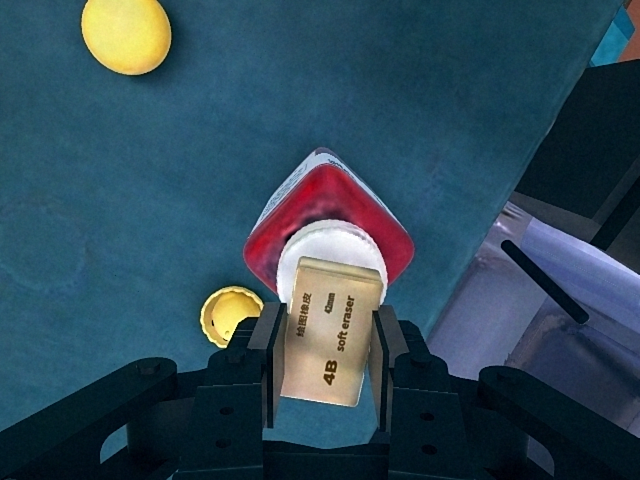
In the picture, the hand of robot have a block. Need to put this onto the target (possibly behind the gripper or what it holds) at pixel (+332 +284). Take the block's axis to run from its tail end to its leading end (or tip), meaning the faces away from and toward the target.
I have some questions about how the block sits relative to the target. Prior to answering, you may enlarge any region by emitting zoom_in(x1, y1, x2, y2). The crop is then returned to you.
zoom_in(190, 190, 460, 460)
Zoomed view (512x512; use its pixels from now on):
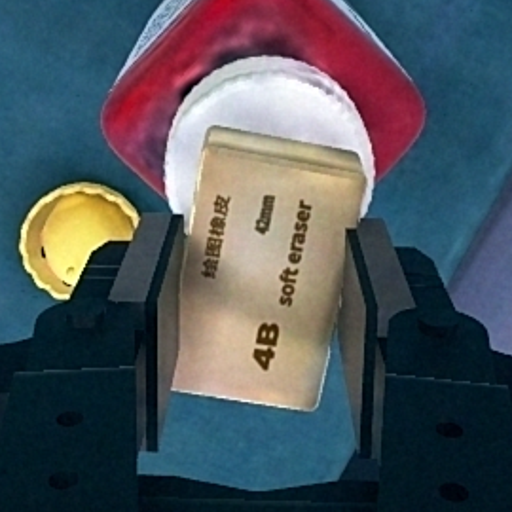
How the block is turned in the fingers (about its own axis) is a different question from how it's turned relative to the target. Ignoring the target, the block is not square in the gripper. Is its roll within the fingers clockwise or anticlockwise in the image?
Clockwise
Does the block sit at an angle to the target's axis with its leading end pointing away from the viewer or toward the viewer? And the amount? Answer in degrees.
0 deg
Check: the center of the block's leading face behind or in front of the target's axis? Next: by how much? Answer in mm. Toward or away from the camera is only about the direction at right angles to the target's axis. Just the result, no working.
Behind, 9.4 mm
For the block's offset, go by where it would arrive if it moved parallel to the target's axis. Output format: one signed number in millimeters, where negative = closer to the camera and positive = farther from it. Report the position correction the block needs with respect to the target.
-9.4
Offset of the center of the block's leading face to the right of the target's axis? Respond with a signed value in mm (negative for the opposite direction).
-2.5
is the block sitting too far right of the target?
no
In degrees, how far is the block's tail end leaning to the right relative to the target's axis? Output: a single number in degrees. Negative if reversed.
-2
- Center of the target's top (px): [269, 178]
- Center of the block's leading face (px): [262, 254]
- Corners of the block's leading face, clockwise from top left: [206, 123], [362, 151], [313, 377], [167, 352]
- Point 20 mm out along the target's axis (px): [273, 217]
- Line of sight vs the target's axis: 19 deg
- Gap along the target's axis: 12.8 mm
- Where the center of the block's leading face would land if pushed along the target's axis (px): [260, 227]
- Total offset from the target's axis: 9.8 mm
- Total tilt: 2 deg
